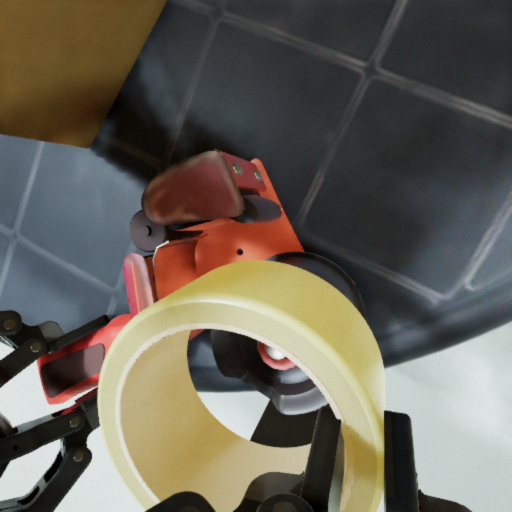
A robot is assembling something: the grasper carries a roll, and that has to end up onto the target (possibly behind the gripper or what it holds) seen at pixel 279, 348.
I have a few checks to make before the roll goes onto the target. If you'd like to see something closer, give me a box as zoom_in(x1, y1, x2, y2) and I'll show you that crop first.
zoom_in(120, 202, 430, 512)
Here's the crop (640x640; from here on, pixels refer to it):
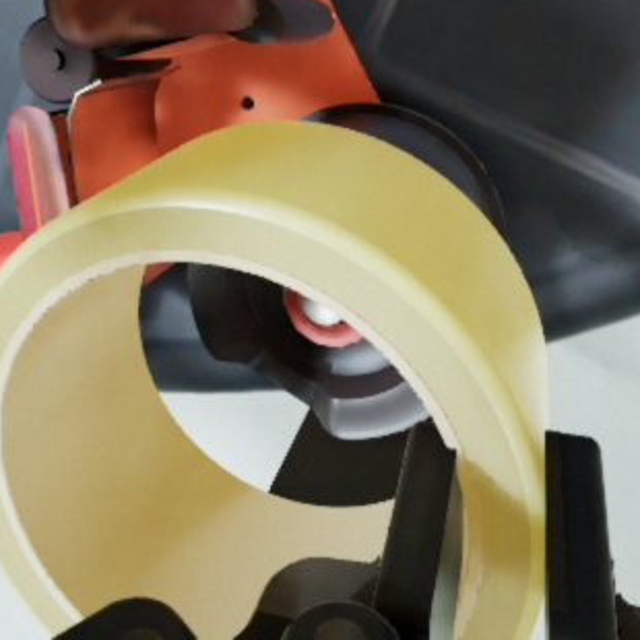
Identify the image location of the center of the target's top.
[330, 302]
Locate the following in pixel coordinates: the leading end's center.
[301, 345]
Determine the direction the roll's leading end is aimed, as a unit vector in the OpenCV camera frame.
[0.30, -0.20, 0.93]
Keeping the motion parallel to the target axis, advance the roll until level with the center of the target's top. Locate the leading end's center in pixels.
[321, 312]
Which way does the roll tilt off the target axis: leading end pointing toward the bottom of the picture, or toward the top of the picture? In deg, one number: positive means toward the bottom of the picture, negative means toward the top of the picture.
-5
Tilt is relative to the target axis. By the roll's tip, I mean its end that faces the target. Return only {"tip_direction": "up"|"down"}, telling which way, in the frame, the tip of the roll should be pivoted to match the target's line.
{"tip_direction": "down"}
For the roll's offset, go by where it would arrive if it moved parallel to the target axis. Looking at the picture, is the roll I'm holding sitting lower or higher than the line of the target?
lower
